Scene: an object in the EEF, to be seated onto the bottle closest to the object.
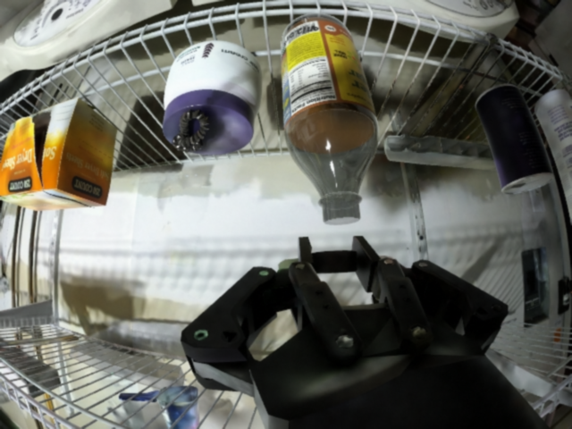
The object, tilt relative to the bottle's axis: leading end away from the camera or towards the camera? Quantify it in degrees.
away, 1°
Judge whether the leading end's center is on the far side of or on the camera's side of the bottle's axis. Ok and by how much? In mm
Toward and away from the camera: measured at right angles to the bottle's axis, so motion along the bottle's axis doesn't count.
Can't tell exactly from this view: probably between 9.0 mm to the camera's side and 4.0 mm to the far side. I'd look again from closer, or from another side.
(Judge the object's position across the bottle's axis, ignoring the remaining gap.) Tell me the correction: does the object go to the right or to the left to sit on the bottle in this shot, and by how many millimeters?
To the right, 6.7 millimeters
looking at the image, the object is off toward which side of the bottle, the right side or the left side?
the left side
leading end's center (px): (333, 253)
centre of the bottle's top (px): (341, 221)
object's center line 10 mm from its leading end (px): (334, 268)
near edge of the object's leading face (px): (332, 250)
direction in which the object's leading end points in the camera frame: [-0.01, -0.97, 0.25]
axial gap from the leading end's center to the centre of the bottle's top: 19.8 mm
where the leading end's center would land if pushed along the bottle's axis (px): (331, 222)
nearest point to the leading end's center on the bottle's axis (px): (343, 252)
